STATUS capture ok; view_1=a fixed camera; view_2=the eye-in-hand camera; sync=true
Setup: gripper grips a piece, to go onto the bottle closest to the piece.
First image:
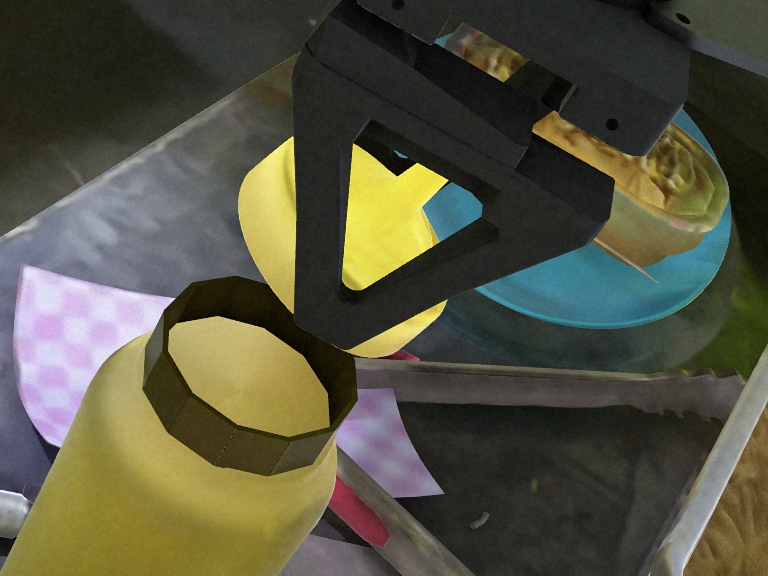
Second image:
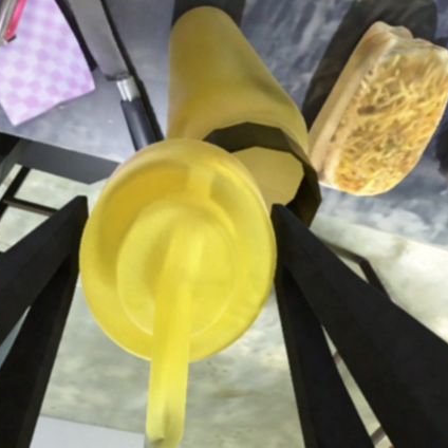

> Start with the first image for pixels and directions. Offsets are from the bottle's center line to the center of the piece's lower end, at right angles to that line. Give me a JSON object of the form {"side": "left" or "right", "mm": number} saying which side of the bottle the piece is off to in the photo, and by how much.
{"side": "right", "mm": 1.5}
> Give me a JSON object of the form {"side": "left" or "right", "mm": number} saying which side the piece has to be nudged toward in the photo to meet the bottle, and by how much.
{"side": "left", "mm": 1.5}
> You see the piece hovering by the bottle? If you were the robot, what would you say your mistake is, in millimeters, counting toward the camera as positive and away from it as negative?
-26.9 mm
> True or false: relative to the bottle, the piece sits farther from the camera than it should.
True
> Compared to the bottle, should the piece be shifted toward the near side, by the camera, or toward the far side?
Toward the near side, 26.9 mm.
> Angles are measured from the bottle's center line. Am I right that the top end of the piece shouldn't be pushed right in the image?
Yes
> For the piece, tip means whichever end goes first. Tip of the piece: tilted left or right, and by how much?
Left by 17°
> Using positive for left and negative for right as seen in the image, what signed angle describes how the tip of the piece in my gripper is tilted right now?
17°
